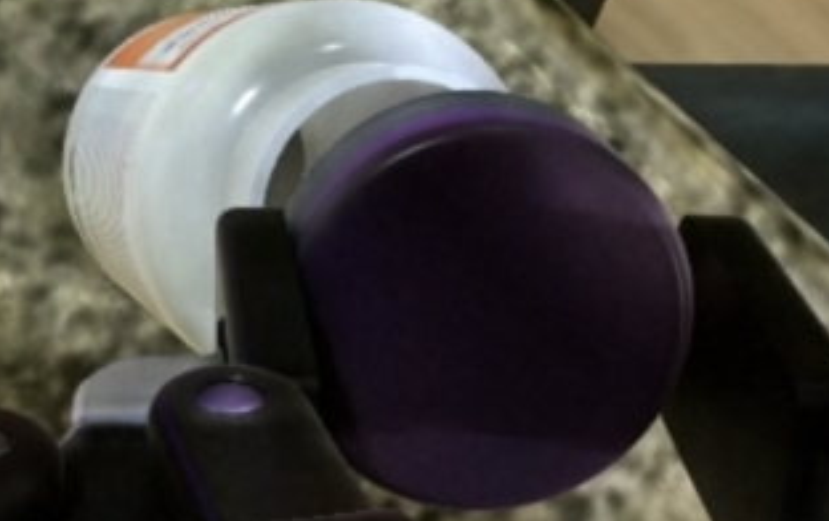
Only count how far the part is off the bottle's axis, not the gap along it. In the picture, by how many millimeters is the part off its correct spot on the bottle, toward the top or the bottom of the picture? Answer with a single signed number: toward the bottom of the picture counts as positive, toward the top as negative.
+3.6 mm
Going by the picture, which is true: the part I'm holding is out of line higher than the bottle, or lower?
lower
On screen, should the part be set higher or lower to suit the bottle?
higher
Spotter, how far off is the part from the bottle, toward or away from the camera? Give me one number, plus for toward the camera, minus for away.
-3.6 mm
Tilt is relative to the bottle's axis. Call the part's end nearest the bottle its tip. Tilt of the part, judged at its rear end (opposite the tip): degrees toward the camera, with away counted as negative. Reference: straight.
5°
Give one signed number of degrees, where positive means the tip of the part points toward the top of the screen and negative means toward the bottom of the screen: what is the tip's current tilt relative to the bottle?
14
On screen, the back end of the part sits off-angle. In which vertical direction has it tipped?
Down
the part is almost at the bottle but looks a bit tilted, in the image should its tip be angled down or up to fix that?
its tip should be angled down.
